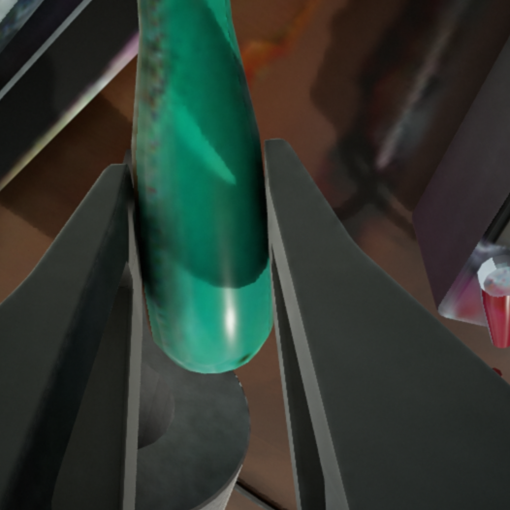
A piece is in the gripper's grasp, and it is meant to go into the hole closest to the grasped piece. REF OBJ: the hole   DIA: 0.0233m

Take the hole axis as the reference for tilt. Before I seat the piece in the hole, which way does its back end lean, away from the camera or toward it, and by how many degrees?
Away from the camera, by 2.0 degrees.
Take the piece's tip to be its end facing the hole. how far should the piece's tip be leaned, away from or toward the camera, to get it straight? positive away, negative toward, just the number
+2.0°
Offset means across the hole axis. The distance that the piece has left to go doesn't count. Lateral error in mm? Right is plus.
15 mm
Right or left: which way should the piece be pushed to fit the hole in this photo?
It should be pushed to the left.
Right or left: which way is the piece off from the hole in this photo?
It's off to the right.
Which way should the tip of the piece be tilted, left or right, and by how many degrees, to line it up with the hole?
Left, 16.4 degrees
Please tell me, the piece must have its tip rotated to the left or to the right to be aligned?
To the left.
